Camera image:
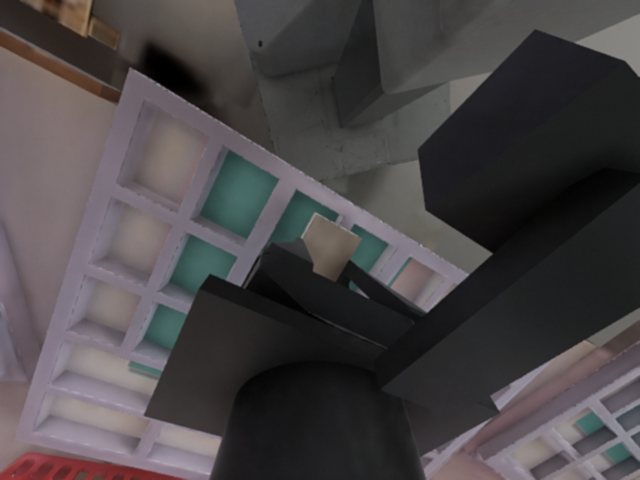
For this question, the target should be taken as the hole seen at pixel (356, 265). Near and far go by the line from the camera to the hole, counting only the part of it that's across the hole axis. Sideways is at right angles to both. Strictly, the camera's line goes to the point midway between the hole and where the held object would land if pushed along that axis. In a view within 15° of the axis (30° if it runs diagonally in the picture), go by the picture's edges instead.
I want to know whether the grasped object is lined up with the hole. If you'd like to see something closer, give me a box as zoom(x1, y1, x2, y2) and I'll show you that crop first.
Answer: zoom(190, 100, 450, 360)
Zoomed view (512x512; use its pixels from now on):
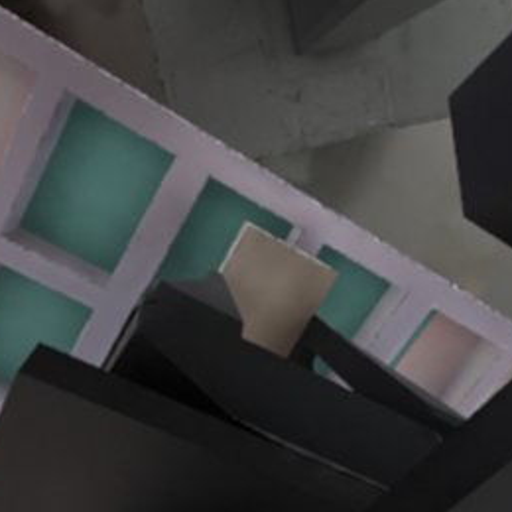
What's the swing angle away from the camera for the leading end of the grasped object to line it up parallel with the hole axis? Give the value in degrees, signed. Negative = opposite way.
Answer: -3
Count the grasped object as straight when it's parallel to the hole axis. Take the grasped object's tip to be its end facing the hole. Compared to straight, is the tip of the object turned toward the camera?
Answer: No
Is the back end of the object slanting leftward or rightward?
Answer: It slants rightward.
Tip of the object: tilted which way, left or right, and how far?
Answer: 5° to the left
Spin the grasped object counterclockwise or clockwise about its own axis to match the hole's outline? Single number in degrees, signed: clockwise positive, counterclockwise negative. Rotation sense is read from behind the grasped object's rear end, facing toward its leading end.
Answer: 1
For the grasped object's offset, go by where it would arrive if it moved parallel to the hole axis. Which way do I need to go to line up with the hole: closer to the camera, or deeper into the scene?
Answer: Deeper into the scene.
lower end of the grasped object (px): (254, 304)
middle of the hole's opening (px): (327, 326)
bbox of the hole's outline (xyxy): [248, 242, 408, 399]
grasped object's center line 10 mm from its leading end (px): (258, 313)
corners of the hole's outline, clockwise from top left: (324, 242), (408, 292), (329, 399), (248, 358)
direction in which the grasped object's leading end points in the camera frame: [-0.14, -0.24, 0.96]
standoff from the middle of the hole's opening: 5.5 mm
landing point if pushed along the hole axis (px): (253, 299)
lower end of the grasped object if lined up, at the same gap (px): (330, 332)
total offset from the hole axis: 32.3 mm
